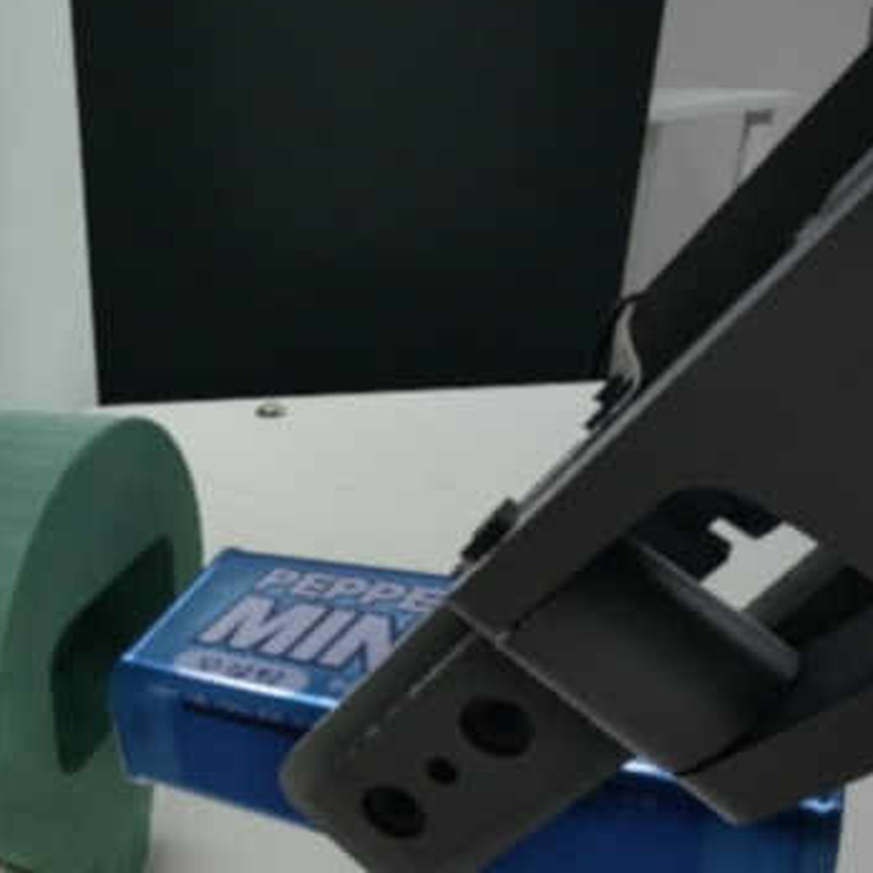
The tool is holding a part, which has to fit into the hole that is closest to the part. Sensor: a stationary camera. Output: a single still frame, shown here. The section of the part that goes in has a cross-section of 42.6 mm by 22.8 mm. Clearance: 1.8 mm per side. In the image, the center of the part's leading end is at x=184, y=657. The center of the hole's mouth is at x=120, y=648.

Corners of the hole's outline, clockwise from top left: x=46, y=644, x=172, y=521, x=177, y=651, x=60, y=793
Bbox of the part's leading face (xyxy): [107, 548, 247, 779]
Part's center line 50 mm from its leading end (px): x=544, y=734
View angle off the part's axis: 62.8°
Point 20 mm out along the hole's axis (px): x=240, y=673
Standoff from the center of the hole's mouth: 10.9 mm
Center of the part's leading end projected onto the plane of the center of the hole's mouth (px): x=121, y=644
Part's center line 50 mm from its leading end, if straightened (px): x=551, y=733
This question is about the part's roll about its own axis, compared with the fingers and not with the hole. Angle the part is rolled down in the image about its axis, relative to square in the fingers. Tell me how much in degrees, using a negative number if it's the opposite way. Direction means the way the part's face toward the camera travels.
9.4
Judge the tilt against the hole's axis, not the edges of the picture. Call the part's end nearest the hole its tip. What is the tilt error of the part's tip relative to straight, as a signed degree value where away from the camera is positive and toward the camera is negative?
+8.0°
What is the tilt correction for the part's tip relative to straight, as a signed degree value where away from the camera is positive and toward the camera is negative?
-8.0°
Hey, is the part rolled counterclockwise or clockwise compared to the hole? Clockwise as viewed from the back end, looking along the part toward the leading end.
Counterclockwise
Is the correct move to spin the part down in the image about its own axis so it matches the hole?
No
